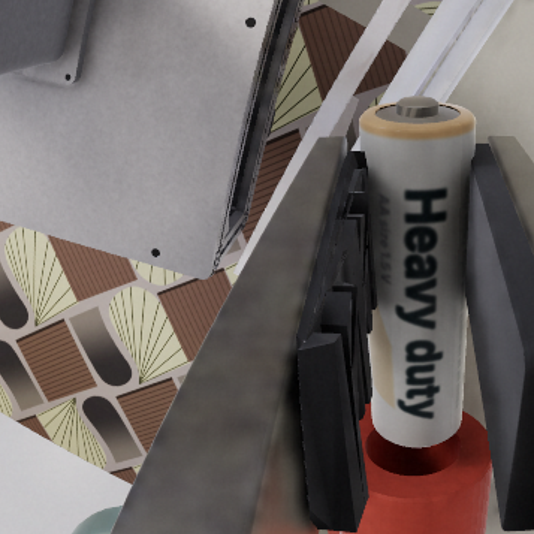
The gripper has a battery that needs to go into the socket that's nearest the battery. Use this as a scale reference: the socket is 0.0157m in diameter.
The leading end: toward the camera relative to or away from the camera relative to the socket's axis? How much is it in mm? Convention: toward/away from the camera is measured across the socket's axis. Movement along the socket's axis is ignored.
0 mm
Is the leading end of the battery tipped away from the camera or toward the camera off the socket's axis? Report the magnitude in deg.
5.4 degrees away
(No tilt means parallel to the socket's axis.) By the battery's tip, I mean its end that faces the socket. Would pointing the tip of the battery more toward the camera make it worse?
No
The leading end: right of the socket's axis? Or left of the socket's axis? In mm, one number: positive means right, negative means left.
1
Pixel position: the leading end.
x=416, y=420
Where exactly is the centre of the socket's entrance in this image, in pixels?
x=413, y=444
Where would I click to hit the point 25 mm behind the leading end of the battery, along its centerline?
x=417, y=283
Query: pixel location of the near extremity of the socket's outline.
x=412, y=476
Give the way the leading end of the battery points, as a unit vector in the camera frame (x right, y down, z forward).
[0.00, 0.86, 0.51]
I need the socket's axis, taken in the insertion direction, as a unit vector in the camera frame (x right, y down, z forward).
[-0.01, 0.90, 0.43]
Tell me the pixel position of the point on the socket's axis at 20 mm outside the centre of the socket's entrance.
x=414, y=338
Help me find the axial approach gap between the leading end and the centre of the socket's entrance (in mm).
5
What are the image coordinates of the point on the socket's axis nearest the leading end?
x=413, y=419
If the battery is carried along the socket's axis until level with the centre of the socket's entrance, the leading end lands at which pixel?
x=416, y=445
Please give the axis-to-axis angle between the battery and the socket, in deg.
5.4
